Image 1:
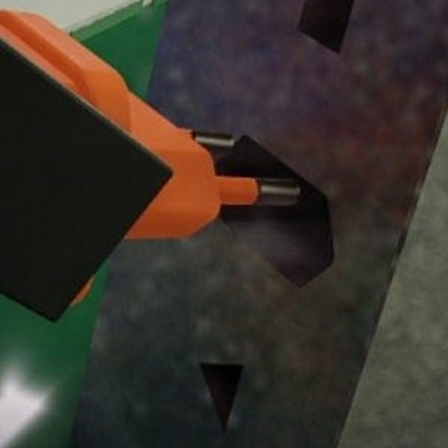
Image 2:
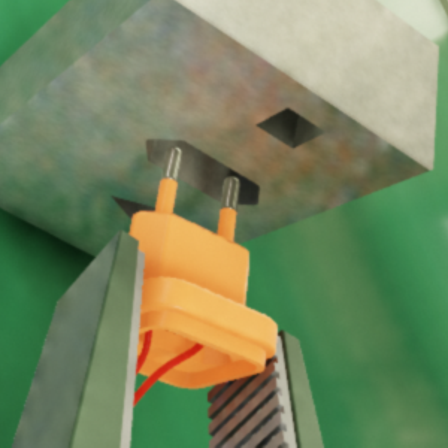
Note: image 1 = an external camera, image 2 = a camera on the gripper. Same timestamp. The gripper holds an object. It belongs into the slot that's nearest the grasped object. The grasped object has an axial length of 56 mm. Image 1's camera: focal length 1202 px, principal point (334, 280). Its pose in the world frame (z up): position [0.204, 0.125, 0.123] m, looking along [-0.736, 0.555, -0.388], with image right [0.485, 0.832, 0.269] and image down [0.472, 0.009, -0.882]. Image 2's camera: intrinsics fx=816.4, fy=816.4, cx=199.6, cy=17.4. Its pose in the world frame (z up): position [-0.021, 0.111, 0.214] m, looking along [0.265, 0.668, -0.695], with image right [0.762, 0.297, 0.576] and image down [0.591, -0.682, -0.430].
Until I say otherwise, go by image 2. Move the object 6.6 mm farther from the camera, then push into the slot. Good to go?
Not yet. Tilt the object's back end 5° left, pivoting on its leading end. Then make that move, and guide it straight in.
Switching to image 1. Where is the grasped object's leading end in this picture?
(261, 167)
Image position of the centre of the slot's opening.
(271, 209)
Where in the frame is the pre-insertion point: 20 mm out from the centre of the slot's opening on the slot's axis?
(159, 209)
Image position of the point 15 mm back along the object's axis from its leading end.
(183, 164)
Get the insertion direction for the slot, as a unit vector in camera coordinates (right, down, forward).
[0.78, -0.04, 0.62]
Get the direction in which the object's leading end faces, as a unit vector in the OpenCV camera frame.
[0.72, -0.03, 0.69]
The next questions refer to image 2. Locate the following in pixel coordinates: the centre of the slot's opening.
(203, 173)
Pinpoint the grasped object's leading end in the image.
(204, 164)
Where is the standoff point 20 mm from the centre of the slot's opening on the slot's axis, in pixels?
(184, 247)
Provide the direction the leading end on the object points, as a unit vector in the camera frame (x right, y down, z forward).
[0.13, -0.75, 0.64]
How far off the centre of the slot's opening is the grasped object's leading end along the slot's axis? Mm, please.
1.3 mm
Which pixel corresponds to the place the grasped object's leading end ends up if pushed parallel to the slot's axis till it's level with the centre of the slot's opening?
(205, 159)
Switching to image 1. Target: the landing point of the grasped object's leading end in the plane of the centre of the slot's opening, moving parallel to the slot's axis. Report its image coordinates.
(268, 167)
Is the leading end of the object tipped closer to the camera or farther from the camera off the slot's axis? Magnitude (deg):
farther, 5°
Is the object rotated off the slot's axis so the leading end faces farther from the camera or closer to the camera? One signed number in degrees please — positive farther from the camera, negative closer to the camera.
5
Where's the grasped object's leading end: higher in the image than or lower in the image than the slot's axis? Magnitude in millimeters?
higher, 6.5 mm
